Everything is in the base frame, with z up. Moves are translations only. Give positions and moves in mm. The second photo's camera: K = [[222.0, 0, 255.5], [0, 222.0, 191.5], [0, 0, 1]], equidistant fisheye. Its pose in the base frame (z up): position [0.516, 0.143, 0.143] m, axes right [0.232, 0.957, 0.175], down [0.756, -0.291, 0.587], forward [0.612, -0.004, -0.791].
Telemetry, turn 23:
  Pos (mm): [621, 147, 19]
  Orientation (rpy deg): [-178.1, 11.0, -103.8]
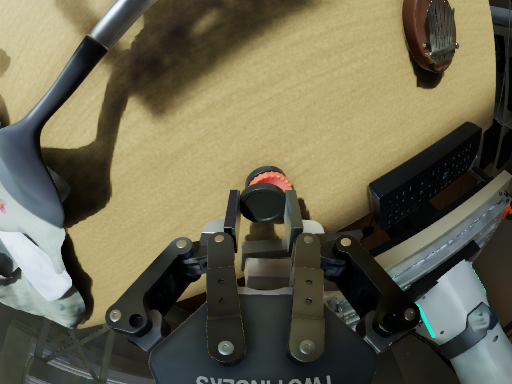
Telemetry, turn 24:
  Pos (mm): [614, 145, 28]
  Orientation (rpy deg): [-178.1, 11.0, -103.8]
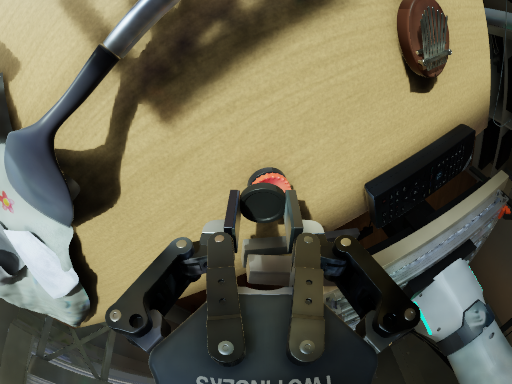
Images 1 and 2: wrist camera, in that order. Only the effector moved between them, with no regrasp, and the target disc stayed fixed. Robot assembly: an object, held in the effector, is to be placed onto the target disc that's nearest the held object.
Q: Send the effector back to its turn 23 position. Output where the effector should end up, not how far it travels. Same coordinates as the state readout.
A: [621, 147, 19]

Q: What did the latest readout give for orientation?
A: [-178.1, 11.0, -103.8]

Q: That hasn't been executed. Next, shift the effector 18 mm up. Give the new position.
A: [614, 145, 46]
